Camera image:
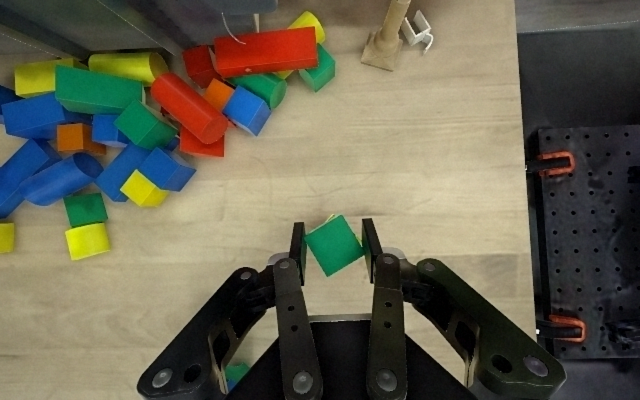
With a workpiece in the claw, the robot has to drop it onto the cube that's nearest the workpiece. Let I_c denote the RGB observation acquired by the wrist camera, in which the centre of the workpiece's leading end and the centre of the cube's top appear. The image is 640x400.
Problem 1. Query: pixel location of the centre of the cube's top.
(335, 241)
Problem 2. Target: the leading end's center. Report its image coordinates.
(333, 240)
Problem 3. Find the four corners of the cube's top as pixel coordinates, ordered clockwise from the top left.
(333, 214), (362, 241), (336, 269), (307, 241)
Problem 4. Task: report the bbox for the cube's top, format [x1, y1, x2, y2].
[307, 214, 362, 269]
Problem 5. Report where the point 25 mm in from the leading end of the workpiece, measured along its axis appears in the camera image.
(334, 244)
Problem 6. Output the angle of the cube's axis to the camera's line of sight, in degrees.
7.6 degrees
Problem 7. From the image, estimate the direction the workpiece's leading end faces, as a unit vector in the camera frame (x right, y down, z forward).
[0.04, 0.04, 1.00]
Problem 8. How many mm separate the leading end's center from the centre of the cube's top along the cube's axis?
Hard to tell from nearly end-on: probably 0 to 12 mm. A look from the side would settle it.
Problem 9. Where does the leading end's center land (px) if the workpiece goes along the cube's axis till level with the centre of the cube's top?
(333, 239)
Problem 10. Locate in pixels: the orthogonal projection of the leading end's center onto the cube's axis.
(335, 242)
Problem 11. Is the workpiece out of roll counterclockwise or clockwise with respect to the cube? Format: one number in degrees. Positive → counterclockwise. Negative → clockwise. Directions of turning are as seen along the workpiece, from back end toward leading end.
-15.8
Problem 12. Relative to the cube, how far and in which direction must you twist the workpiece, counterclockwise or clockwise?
Twist it 15.8° counterclockwise.
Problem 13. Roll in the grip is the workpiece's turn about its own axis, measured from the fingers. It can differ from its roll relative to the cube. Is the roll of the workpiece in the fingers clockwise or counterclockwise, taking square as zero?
counterclockwise
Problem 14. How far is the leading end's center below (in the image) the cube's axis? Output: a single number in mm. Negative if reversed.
-1.5
